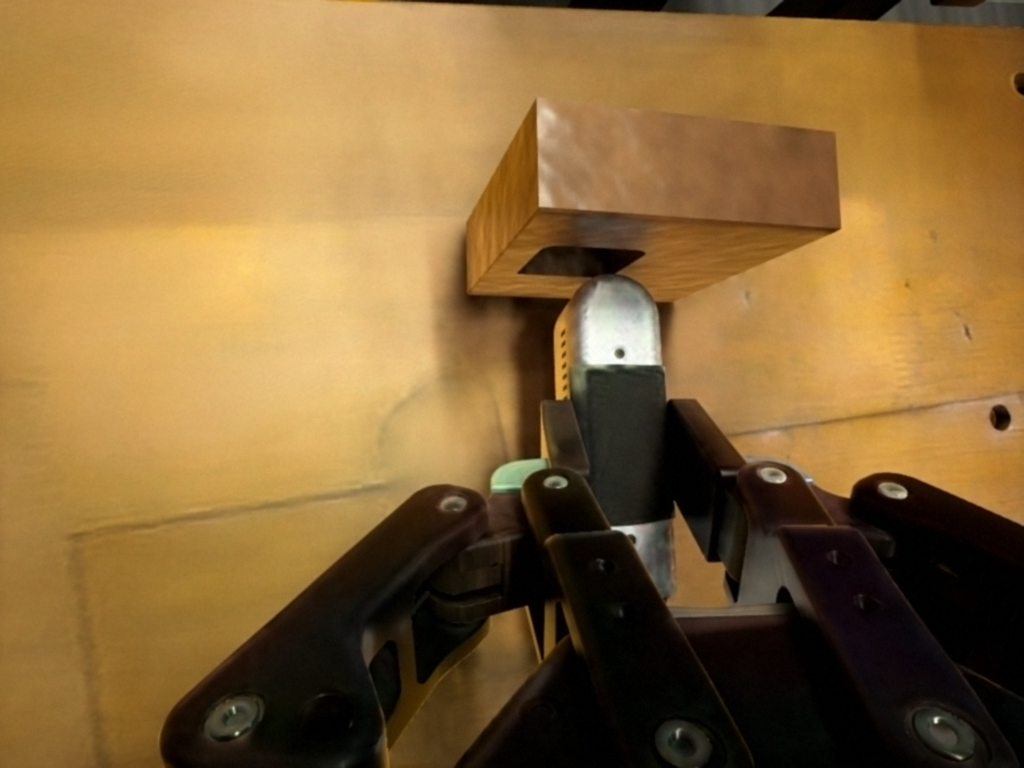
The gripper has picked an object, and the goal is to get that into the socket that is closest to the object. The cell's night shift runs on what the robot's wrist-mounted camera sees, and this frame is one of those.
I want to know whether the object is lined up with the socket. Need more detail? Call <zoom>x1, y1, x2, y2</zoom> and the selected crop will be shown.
<zoom>340, 130, 780, 570</zoom>
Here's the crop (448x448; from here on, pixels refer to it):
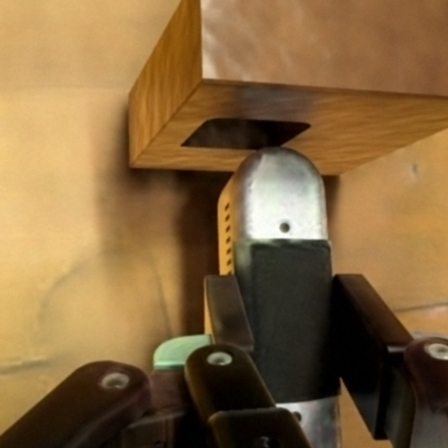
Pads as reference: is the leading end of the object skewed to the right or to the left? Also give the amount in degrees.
0°
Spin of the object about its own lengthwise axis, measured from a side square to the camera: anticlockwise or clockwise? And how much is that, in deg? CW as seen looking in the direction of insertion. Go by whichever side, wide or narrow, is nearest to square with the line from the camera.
15° clockwise
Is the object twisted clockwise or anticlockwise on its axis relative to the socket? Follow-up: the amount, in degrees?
8° anticlockwise
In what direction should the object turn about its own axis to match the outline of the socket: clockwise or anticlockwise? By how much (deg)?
8° clockwise
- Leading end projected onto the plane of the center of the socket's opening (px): [266, 150]
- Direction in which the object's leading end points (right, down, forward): [-0.03, -0.98, 0.18]
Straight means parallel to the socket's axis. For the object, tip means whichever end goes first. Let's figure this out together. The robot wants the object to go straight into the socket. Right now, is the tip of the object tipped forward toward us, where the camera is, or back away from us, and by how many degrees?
Back away from us, 5 degrees.
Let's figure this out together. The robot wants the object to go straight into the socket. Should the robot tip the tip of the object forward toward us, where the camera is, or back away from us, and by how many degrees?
Forward toward us, 5 degrees.
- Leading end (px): [267, 158]
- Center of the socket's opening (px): [244, 135]
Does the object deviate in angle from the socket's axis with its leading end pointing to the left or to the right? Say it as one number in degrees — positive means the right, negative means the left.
-1
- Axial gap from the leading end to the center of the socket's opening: 2.1 mm
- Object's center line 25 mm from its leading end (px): [272, 251]
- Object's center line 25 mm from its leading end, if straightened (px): [270, 252]
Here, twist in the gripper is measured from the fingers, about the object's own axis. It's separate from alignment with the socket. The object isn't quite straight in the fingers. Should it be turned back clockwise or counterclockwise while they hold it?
It should be turned back counterclockwise, 5 degrees.
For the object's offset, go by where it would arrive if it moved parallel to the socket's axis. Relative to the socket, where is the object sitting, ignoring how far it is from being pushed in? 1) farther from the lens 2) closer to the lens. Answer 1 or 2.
1
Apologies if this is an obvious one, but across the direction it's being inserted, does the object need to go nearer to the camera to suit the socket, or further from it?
nearer
